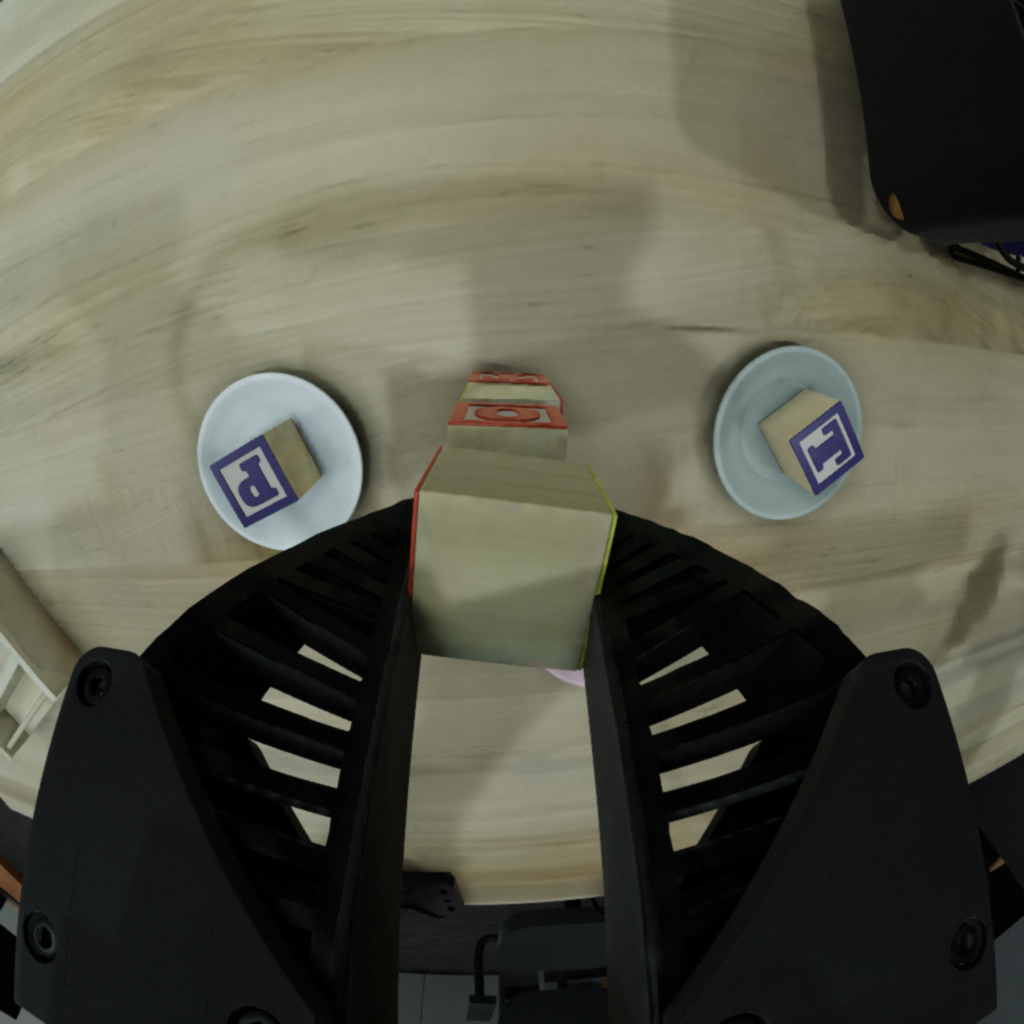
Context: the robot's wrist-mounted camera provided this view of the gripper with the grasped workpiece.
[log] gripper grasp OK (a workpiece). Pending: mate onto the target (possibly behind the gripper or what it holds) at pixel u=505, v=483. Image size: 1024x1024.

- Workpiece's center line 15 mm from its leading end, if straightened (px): (506, 554)

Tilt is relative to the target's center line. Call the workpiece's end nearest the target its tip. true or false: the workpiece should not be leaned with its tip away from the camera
true
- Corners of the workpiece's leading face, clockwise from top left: (440, 444), (590, 464), (565, 591), (428, 574)

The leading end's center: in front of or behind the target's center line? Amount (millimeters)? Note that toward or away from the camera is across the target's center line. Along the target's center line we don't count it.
Behind, 0.6 mm

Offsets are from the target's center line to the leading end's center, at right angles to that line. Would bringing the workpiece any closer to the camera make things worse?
No

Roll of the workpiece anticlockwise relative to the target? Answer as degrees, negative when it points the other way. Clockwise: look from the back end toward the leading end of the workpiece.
-5

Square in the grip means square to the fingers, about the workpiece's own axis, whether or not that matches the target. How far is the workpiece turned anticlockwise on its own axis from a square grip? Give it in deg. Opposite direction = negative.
-7
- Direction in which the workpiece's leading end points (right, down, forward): [0.00, -0.35, 0.94]
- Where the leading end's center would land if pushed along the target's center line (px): (505, 485)
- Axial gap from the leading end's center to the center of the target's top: 22.9 mm
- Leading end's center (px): (506, 522)
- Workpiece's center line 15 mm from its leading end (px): (505, 552)
